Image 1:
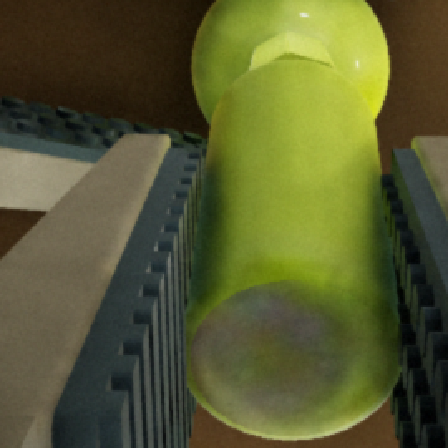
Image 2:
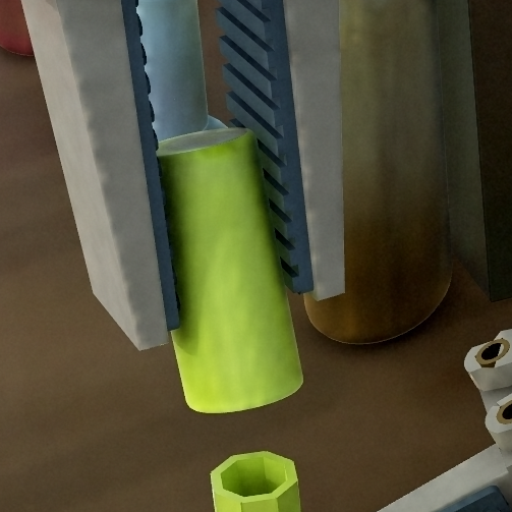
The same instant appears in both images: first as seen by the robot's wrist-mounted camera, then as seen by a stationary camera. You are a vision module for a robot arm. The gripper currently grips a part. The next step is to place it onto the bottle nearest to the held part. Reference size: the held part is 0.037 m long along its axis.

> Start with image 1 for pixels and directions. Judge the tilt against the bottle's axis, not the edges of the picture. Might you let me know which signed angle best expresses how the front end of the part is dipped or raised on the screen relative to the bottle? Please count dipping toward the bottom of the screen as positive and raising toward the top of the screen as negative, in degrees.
-19°
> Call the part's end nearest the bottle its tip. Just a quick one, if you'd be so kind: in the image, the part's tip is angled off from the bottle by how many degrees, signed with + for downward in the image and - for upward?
-19°
